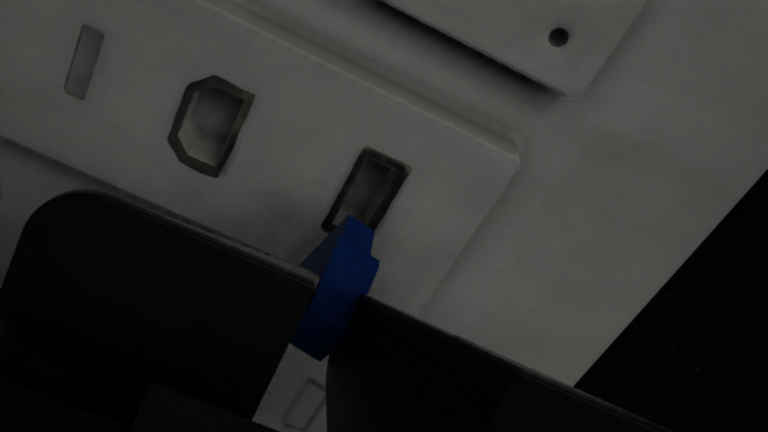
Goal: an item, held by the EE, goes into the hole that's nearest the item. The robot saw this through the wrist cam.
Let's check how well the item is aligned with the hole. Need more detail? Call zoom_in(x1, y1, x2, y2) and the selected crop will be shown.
zoom_in(190, 90, 450, 350)
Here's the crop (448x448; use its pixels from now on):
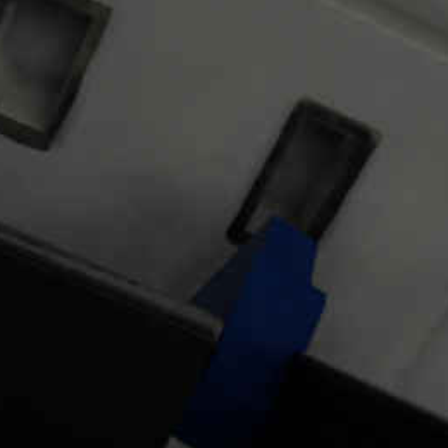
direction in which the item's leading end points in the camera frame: [0.10, -0.58, 0.81]
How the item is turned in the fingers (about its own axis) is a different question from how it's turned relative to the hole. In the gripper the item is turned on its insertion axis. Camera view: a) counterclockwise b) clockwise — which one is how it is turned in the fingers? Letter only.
b
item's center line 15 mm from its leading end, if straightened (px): (235, 348)
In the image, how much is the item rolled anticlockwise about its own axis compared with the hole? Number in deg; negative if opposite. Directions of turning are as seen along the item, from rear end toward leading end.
-11
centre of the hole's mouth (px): (300, 188)
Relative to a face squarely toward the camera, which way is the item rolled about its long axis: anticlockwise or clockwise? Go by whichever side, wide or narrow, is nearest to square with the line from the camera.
clockwise
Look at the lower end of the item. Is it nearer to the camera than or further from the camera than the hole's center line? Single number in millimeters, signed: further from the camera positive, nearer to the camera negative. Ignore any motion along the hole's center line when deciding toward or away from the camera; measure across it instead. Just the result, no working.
6.6
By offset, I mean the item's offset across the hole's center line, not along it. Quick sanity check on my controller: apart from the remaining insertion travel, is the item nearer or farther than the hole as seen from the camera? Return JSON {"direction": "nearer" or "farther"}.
{"direction": "farther"}
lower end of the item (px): (251, 274)
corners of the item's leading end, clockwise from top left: (273, 213), (318, 244), (230, 331), (187, 302)
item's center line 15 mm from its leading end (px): (231, 355)
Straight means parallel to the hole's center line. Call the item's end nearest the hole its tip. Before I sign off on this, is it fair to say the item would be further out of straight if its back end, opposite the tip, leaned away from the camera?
Yes
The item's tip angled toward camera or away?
toward
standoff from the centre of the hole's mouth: 11.3 mm
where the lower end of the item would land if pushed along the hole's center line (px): (261, 225)
